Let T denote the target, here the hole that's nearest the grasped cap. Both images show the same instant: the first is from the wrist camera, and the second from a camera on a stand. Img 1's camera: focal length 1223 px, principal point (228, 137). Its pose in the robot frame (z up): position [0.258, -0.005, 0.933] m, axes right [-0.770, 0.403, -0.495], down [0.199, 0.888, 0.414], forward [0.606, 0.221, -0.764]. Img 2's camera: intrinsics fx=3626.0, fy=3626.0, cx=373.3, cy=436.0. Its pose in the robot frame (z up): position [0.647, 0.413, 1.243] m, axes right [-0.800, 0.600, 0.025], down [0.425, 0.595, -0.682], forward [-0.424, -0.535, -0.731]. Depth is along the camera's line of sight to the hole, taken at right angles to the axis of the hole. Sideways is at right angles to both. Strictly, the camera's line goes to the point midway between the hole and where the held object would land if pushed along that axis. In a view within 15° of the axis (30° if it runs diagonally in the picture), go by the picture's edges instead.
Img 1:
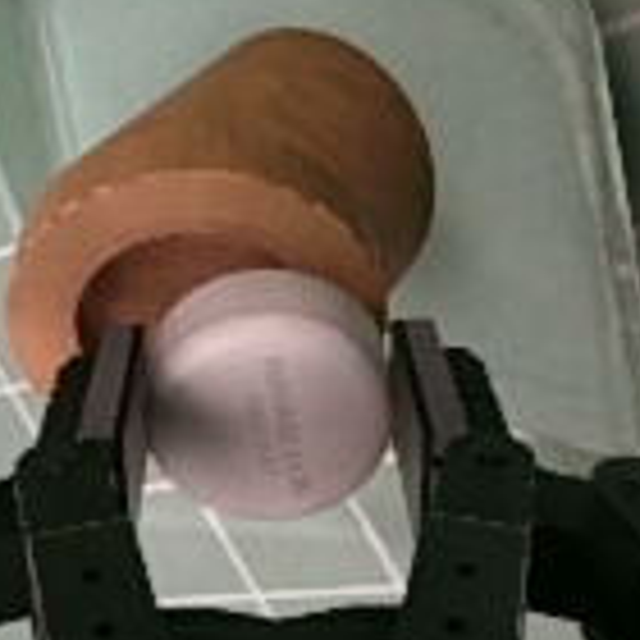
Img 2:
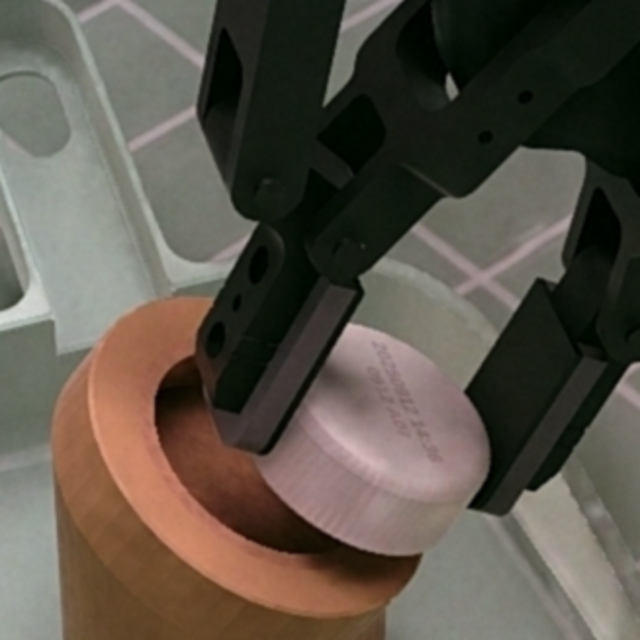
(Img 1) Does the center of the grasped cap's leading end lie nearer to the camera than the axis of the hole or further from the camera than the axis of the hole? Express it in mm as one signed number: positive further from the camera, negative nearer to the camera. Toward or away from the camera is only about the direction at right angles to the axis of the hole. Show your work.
Img 1: leading end at (267, 370), hole at (196, 329)
Img 2: leading end at (345, 467), hole at (263, 451)
Let g be the gap along the axis, d the offset away from img 1's camera, and s the offset to the right in img 1
s ≈ 12.3 mm
In img 1 it looks 6.8 mm out along the axis: 0.67 g + 0.74 d - 0.03 s = 6.8
In img 2 it looks 7.2 mm out along the axis: 0.77 g - 0.52 d + 0.38 s = 7.2
Solving: g = 6.1 mm, d = 4.2 mm
Final answer: +4.2

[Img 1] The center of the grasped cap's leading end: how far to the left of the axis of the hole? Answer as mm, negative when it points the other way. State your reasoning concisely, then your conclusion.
Leading end at (267, 370), hole at (196, 329)
Gap along the axis ≈ 6.2 mm
Pushed straight in, it lands at (266, 346)
Its miss has a component of 69.8 px to the right
Scale that way ≈ 5.66 px/mm
Offset = 69.8 / 5.66 = 12.3 mm
Final answer: -12.3

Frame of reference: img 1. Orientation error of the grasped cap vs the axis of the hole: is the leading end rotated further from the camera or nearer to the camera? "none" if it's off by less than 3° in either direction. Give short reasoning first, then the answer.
If it were straight, the grasped cap would be seen about 44° from end-on
It's seen about 36° from end-on
Its tail end leans 44 - 36 = 8° nearer to the camera, so its leading end points further from the camera
Final answer: further
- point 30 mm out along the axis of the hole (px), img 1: (192, 460)
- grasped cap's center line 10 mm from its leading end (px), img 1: (268, 406)
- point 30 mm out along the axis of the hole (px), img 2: (354, 347)
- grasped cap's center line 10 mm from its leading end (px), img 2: (374, 427)
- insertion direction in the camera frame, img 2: [-0.52, 0.58, 0.62]
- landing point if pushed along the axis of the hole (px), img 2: (326, 487)

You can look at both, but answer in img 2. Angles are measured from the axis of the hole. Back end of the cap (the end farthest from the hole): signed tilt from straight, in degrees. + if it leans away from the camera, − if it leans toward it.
6°

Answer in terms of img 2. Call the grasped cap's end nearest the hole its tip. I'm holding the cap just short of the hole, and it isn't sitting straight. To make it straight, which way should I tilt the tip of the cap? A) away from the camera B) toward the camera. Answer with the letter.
A

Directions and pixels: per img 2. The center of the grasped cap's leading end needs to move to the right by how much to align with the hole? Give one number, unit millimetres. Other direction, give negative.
-12.4

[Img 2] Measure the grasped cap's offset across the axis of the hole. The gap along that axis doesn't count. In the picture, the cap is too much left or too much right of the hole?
Too much right
